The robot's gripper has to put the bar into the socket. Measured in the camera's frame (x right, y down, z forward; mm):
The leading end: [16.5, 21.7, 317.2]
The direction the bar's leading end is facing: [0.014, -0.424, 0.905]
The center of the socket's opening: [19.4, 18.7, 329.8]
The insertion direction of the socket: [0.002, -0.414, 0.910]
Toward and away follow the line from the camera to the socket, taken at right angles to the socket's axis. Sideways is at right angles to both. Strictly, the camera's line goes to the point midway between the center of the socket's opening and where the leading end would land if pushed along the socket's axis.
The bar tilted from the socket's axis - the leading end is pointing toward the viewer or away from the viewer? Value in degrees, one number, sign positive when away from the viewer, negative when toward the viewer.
-1
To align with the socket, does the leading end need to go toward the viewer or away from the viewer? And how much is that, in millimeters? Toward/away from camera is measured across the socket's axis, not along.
Away, 2.8 mm
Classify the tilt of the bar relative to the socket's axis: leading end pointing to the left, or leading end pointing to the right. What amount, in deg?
Right, 1°
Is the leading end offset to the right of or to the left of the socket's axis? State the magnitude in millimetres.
Left, 2.6 mm
